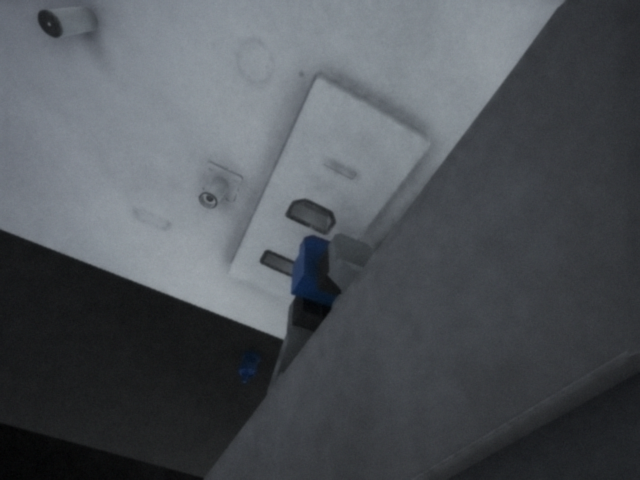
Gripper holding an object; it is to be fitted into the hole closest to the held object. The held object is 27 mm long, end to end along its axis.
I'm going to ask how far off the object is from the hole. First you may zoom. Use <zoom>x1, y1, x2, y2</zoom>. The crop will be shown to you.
<zoom>250, 170, 410, 330</zoom>
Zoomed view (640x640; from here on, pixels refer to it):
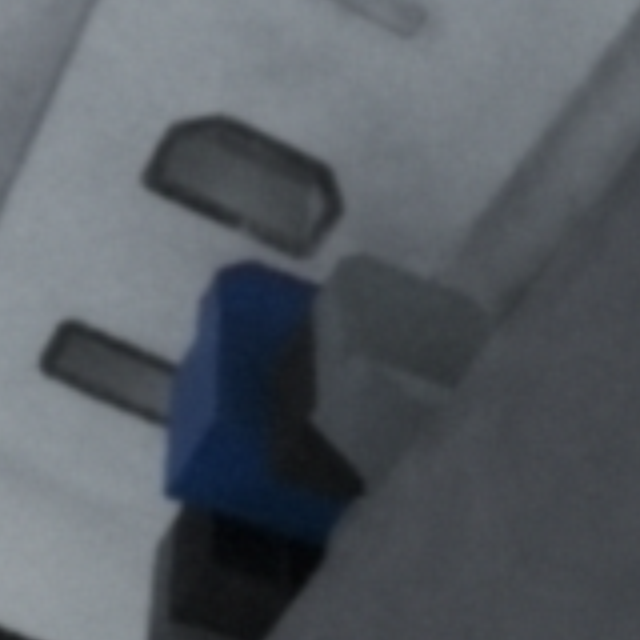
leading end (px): (287, 303)
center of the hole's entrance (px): (250, 184)
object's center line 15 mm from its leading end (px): (289, 401)
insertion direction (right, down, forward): [0.12, -0.61, 0.78]
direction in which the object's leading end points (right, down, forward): [-0.01, -0.65, 0.76]
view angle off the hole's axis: 34.9°
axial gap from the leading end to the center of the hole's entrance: 16.6 mm
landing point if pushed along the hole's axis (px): (302, 216)

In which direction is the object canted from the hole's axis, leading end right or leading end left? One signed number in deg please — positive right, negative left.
-7.2

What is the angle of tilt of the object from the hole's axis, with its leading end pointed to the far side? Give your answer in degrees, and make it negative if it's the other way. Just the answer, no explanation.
-1.0

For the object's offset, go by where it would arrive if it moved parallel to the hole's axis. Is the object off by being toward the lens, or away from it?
Away from the lens, 3.1 mm.

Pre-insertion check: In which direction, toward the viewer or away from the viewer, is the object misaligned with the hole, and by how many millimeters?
Away from the viewer, 3.1 mm
